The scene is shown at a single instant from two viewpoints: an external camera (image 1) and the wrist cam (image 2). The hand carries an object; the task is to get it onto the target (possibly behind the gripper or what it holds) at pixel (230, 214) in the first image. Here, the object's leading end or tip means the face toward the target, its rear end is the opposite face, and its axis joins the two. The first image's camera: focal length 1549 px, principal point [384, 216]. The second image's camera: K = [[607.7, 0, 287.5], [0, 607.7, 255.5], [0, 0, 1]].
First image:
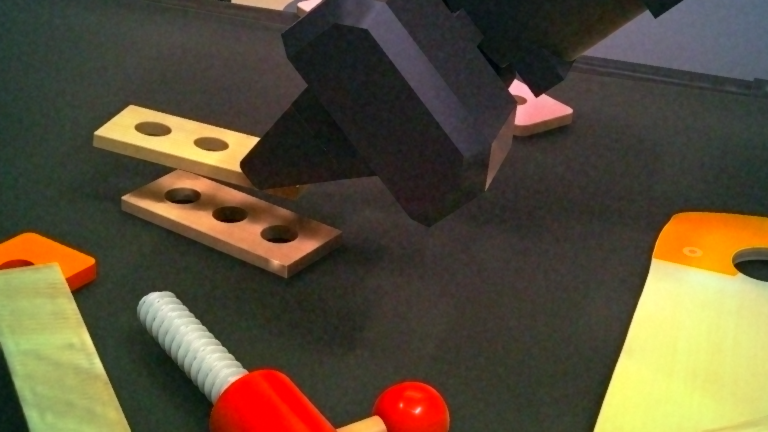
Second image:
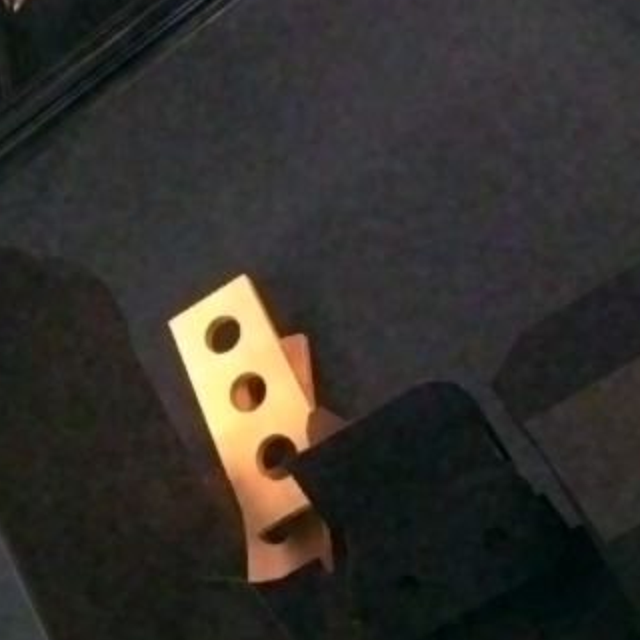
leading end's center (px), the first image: [209, 157]
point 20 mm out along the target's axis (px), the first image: [231, 158]
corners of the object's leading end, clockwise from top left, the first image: [91, 146], [129, 117], [324, 168], [296, 201]
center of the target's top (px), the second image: [269, 449]
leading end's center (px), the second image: [253, 395]
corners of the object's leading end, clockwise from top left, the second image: [175, 326], [250, 278], [351, 483], [257, 537]
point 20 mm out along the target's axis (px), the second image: [236, 436]
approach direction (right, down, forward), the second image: [0.44, 0.44, 0.79]
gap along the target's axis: 1.53 cm
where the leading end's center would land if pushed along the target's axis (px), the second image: [277, 408]
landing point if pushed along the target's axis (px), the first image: [209, 199]
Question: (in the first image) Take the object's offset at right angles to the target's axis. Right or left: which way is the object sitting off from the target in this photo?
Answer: left
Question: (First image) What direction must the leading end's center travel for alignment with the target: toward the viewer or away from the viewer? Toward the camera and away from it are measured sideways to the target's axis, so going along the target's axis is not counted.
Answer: toward
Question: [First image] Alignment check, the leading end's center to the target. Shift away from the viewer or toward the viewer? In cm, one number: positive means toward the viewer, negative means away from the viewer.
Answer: +1.05
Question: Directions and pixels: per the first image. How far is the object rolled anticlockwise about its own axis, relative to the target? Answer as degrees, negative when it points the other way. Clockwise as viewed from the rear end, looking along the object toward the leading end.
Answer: +19
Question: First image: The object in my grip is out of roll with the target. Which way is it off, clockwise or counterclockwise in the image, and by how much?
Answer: Counterclockwise, by 19°.
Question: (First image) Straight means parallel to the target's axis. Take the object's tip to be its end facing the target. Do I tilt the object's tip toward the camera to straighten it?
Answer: No.
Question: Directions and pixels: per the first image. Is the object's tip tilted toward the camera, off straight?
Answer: Yes.
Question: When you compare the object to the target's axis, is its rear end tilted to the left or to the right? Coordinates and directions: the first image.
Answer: right
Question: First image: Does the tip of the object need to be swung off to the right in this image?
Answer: Yes.
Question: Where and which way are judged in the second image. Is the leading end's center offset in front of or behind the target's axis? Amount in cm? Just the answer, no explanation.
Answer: 0.35 cm behind
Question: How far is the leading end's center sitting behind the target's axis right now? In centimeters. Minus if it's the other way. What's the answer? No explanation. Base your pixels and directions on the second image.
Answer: +0.35
